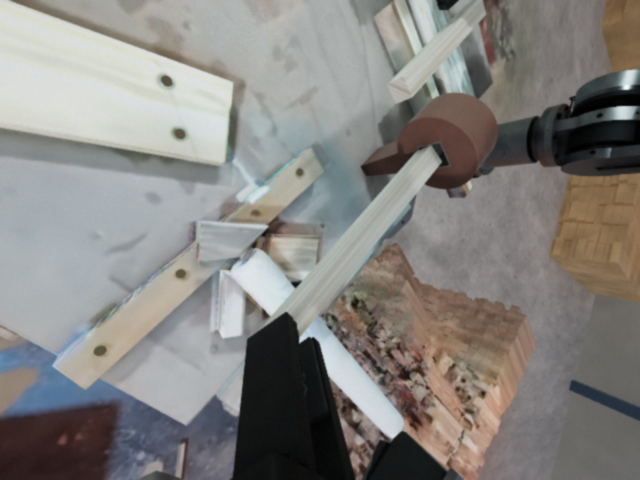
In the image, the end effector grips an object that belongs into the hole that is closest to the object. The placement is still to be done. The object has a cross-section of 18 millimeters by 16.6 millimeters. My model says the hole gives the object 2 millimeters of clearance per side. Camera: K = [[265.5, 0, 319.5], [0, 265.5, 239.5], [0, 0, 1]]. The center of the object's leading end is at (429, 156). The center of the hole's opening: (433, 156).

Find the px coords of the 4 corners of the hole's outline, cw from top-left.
(418, 148), (439, 142), (449, 165), (428, 168)

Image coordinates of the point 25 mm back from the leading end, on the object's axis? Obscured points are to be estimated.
(414, 174)

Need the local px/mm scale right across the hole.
1.2

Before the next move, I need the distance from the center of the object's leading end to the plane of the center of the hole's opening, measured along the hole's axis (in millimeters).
0

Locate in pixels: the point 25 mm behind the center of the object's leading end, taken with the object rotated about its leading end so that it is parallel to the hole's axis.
(414, 174)

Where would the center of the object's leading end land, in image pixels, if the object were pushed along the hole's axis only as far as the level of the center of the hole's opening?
(429, 156)

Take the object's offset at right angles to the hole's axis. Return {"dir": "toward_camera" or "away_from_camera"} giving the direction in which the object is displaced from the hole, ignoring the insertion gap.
{"dir": "away_from_camera"}

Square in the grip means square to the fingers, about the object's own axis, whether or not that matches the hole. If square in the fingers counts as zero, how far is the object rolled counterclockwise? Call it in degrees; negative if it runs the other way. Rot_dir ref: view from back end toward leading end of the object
+11.4

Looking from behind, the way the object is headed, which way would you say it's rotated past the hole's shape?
Counterclockwise.

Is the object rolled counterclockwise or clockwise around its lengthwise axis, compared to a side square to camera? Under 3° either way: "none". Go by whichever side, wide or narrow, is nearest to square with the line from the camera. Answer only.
clockwise
